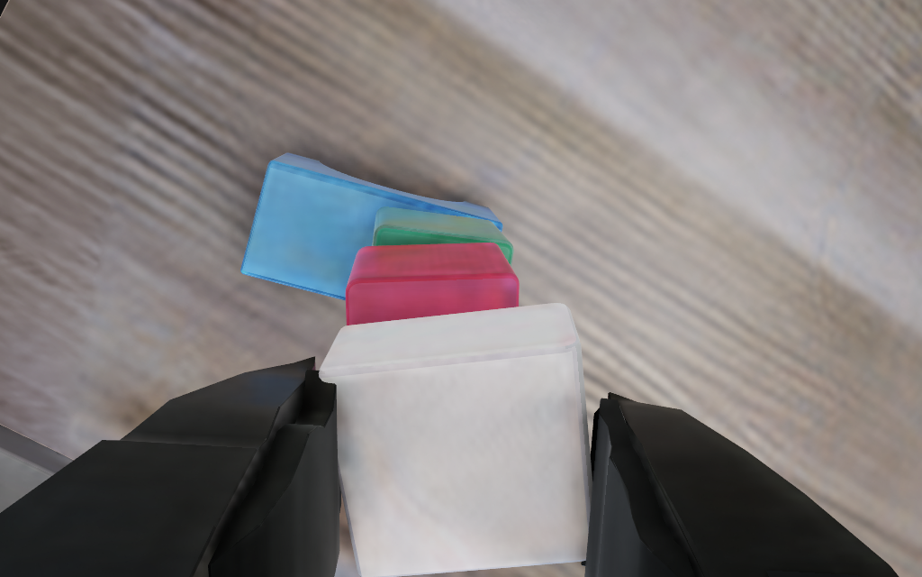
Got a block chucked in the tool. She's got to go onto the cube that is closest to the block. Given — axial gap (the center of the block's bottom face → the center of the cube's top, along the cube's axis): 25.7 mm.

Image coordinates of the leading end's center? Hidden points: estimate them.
(465, 410)
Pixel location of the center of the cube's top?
(434, 362)
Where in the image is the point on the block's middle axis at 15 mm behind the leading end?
(461, 470)
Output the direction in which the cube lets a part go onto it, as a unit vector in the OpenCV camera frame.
[-0.09, -0.24, 0.97]
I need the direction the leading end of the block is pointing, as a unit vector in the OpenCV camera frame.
[0.04, -0.31, 0.95]
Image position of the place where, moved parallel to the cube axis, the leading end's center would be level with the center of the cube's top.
(451, 350)
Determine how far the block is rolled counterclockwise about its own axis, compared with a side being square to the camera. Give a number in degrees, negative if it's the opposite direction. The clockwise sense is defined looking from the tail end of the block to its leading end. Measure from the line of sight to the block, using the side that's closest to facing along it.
11
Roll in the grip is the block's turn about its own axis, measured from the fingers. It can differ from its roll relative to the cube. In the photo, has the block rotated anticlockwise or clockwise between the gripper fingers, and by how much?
It has rotated 10° anticlockwise between the fingers.
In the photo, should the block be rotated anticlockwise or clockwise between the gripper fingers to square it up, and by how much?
It should be rotated 10° clockwise between the fingers.
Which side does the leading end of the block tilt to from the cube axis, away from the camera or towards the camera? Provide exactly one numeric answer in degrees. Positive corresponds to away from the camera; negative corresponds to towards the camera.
-3
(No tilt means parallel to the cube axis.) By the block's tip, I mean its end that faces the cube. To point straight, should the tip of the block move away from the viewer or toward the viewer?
away
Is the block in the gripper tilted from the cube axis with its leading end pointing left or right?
Right
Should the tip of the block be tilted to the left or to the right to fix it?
The tip should be tilted to the left.
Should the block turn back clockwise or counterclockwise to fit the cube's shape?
clockwise
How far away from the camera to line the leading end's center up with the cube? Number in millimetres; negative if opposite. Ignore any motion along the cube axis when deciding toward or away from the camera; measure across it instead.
2
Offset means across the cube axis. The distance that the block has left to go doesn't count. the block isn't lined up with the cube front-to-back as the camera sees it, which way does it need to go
back, away from the camera
